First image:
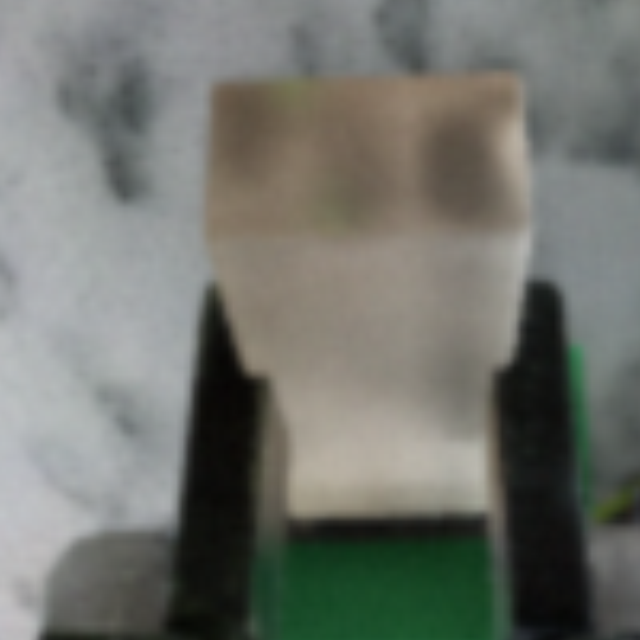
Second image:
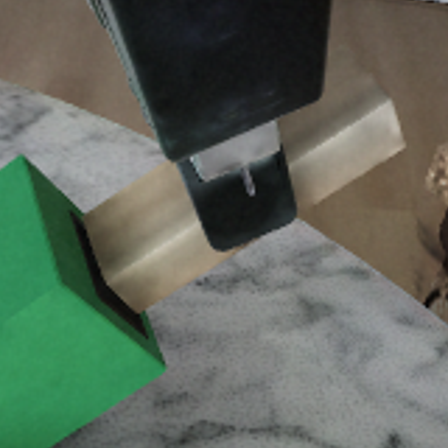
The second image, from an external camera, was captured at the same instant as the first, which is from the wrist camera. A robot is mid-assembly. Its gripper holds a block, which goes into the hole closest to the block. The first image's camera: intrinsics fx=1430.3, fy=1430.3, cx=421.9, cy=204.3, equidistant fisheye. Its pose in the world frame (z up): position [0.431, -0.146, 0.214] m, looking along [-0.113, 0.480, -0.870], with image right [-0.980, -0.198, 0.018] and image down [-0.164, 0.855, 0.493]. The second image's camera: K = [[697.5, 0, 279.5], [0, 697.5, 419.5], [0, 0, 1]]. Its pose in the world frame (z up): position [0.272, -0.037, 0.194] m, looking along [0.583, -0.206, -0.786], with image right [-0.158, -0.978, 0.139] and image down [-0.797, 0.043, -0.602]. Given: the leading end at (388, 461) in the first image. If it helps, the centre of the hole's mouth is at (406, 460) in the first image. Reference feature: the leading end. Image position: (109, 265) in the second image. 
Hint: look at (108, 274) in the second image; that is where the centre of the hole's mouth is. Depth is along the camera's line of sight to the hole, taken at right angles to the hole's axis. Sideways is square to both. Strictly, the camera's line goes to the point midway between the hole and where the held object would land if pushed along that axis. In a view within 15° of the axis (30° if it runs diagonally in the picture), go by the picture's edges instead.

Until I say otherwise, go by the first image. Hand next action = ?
Tilt the block's tail end 3 degrees towards the camera, pivoting on its leading end. Shift the block 2 mm right. Then push it straight in.
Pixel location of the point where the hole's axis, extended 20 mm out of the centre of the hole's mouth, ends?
(404, 412)
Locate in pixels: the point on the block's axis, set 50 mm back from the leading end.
(375, 291)
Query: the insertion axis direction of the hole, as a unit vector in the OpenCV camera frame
[0.00, 0.44, 0.90]
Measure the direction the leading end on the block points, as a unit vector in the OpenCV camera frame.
[0.00, 0.48, 0.88]
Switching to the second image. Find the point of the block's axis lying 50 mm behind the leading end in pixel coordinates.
(282, 154)
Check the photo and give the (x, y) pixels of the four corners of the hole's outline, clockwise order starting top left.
(74, 218), (116, 258), (143, 330), (99, 293)
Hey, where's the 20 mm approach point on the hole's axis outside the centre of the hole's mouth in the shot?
(174, 228)
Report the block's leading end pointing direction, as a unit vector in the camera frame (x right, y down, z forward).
[-0.86, 0.50, 0.14]
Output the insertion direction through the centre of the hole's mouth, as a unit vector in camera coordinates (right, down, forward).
[-0.84, 0.52, 0.18]
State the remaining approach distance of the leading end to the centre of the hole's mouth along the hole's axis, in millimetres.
1 mm
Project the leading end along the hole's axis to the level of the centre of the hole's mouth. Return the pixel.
(106, 267)
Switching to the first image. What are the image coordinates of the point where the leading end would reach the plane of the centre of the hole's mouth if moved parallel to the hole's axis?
(388, 463)
